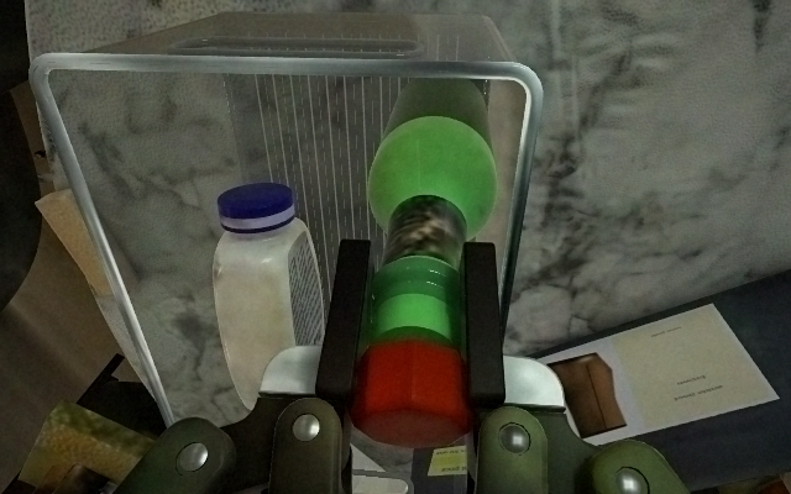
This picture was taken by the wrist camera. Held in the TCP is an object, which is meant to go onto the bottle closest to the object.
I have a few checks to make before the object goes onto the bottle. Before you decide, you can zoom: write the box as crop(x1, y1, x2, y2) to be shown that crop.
crop(290, 260, 490, 460)
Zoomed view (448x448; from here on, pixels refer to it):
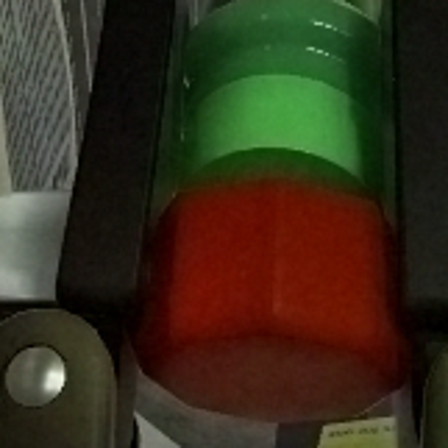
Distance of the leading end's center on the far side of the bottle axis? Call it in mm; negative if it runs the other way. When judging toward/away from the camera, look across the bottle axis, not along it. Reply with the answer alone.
-2.7
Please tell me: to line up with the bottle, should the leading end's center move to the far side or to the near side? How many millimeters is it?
Far side, 2.7 mm
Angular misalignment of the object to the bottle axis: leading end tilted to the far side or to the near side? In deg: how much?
Near side, 17°
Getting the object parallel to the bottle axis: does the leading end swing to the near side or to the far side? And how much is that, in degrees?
Far side, 17°
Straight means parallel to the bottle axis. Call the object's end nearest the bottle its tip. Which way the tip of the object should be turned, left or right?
It should be turned to the right.
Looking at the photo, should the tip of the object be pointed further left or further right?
It should be pointed further right.
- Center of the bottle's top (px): [278, 230]
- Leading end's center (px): [275, 241]
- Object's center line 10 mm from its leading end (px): [272, 343]
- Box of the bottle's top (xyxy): [169, 147, 386, 304]
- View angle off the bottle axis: 46°
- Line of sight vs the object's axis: 64°
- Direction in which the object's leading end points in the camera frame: [0.06, -0.76, 0.65]
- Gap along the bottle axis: 4.0 mm
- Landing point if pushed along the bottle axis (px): [279, 210]
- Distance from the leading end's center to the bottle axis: 2.7 mm
